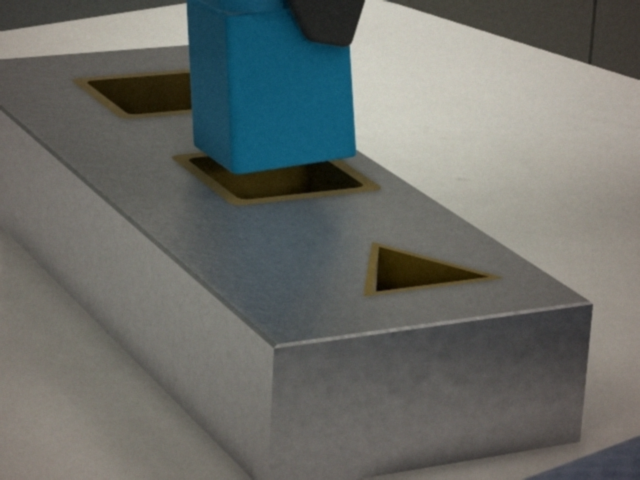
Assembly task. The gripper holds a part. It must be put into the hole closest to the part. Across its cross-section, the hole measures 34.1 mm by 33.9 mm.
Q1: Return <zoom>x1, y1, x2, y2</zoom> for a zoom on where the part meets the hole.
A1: <zoom>90, 0, 460, 370</zoom>
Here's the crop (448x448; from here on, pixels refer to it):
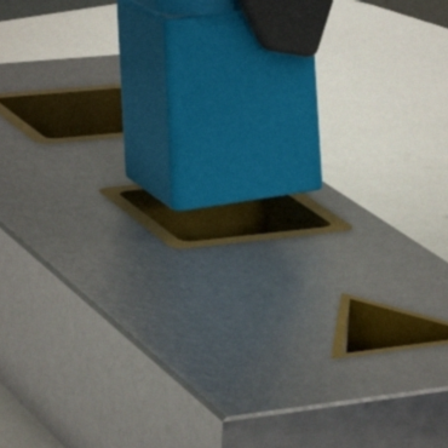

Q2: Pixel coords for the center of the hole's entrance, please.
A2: [224, 208]

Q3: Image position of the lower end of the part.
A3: [222, 182]

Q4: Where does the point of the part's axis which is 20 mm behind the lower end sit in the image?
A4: [217, 87]

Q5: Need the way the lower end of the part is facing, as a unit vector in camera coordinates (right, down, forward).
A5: [0.05, 0.95, 0.30]

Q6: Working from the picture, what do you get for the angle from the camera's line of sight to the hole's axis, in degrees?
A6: 71.9

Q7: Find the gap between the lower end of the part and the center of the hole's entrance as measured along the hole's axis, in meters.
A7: 0.006

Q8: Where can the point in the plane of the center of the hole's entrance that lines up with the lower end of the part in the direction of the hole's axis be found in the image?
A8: [221, 208]

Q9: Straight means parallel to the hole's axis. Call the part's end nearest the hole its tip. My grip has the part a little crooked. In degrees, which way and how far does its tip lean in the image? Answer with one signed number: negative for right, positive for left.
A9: -5.5°

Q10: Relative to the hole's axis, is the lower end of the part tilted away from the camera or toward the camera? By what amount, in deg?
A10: 2.2 degrees toward

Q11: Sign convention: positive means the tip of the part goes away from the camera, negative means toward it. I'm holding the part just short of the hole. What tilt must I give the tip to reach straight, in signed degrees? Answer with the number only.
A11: 2.2

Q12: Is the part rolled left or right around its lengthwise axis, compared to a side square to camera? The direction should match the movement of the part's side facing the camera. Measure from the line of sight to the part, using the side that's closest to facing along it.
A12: right

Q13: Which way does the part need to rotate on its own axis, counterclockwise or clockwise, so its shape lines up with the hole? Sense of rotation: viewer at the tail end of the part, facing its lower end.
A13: counterclockwise
